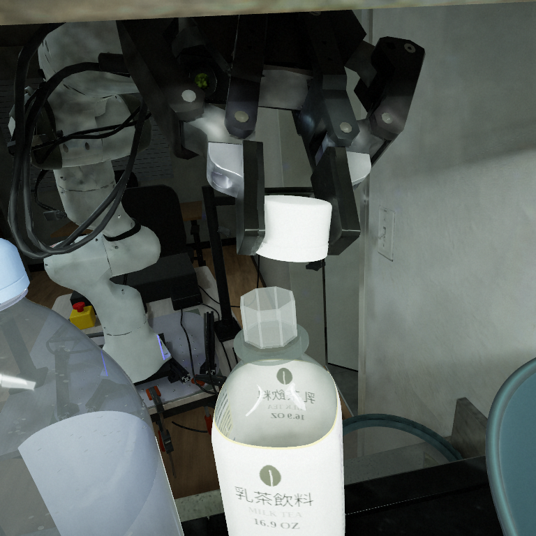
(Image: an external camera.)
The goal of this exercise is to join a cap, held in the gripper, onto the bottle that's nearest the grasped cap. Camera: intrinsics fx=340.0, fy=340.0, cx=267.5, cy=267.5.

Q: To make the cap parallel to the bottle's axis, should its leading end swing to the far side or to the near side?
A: Far side

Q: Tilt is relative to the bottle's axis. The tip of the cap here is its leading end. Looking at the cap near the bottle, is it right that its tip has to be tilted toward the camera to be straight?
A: No

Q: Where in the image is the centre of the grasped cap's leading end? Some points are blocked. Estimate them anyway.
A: [289, 250]

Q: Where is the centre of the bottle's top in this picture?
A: [266, 298]

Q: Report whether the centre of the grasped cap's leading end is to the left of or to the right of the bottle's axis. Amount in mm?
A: 11 mm right

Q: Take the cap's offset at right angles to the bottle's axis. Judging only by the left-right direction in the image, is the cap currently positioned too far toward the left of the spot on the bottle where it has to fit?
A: No

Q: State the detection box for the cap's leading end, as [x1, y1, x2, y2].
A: [252, 241, 326, 262]

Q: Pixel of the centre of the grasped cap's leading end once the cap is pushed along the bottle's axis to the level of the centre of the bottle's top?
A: [292, 296]

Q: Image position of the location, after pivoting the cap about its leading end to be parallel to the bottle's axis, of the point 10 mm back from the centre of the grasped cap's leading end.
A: [287, 226]

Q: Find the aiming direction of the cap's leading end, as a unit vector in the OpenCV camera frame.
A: [-0.07, 0.95, 0.31]

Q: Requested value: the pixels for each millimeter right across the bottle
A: 2.4

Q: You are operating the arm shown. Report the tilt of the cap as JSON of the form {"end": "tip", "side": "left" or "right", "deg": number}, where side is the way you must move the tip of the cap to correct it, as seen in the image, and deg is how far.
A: {"end": "tip", "side": "right", "deg": 9}
